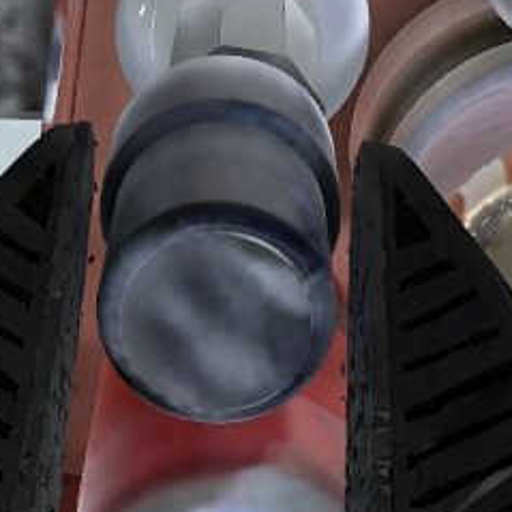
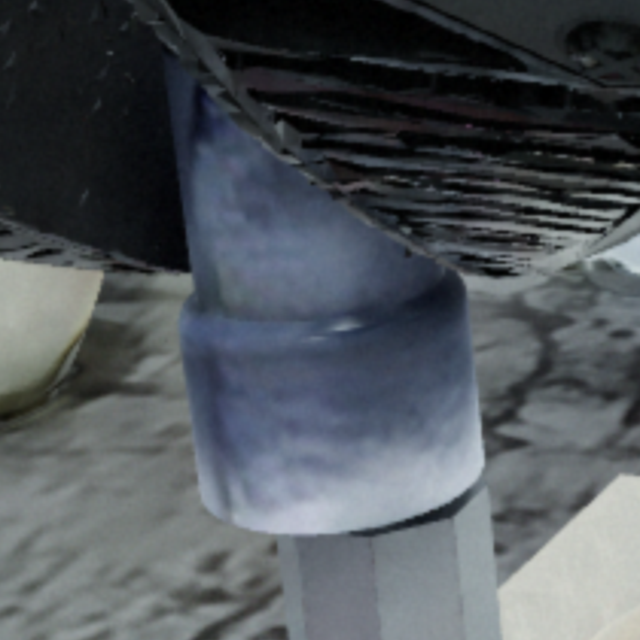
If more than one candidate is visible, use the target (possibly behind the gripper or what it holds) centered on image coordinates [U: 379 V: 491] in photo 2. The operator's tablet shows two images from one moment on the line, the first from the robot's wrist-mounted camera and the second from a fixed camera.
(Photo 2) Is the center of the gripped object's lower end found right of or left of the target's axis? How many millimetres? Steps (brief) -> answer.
Leading end at (343, 473), target at (379, 491)
Gap along the axis ≈ 2.6 mm
Pushed straight on, it lands at (346, 505)
Its miss has a component of 33.8 px left
Scale that way ≈ 13.4 px/mm
Offset = 33.8 / 13.4 = 2.5 mm
So: left, 2.5 mm

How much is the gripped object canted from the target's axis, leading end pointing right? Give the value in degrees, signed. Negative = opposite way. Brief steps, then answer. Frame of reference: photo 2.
Leading end at (343, 473)
20 mm back along its center line: (312, 215)
If it were straight, that would be at (313, 214)
The difference has a component of 0.6 px left
At about 14.08 px/mm, that's 0.6 / 14.08 = 0.0 mm
Its back end leans asin(0.0 / 20) = 0° that way
So: 0

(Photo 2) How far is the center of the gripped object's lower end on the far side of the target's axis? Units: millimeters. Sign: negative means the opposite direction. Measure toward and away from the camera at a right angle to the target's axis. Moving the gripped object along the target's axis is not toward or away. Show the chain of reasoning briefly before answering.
Photo 2: leading end at (343, 473), target at (379, 491)
Photo 1: leading end at (222, 162), target at (240, 126)
Let g be the gap along the axis, d the offset away from photo 2's camera, and s the offset to the right in photo 2
s ≈ -2.5 mm
In photo 2 it looks 1.7 mm out along the axis: 0.92 g + 0.38 d = 1.7
In photo 1 it looks 3.4 mm out along the axis: 0.31 g - 0.89 d - 0.34 s = 3.4
Solving: g = 2.7 mm, d = -1.9 mm
So: -1.9
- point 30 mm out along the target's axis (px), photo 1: (238, 245)
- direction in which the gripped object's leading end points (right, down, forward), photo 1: [0.04, -0.34, 0.94]
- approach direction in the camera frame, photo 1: [0.04, -0.33, 0.94]
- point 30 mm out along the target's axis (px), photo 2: (337, 105)
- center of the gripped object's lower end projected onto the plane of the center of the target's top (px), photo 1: (222, 153)

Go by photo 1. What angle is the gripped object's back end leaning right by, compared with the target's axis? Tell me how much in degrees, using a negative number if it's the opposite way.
0

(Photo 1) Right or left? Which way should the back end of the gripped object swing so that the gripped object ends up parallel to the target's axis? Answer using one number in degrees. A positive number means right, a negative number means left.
0

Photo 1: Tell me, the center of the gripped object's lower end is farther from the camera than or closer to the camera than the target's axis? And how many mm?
farther, 2.8 mm

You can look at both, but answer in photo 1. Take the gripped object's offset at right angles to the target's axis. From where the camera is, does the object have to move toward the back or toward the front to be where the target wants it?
front
